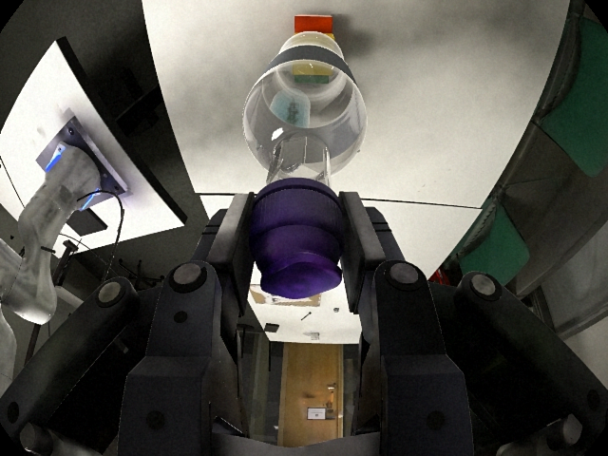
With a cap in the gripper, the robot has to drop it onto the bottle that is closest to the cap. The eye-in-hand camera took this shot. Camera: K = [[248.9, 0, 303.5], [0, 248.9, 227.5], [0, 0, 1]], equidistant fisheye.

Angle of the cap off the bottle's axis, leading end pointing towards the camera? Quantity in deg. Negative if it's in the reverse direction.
-1
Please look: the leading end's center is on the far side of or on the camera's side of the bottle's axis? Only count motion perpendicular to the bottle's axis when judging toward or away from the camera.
camera's side
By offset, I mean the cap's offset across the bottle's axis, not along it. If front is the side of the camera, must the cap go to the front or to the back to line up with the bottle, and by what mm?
To the back, 2.6 mm.
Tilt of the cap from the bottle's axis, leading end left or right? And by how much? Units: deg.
4° left
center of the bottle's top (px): [298, 189]
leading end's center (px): [296, 211]
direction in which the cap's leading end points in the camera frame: [-0.03, -0.78, 0.63]
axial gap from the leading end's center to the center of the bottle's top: 14.9 mm
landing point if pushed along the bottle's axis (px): [299, 184]
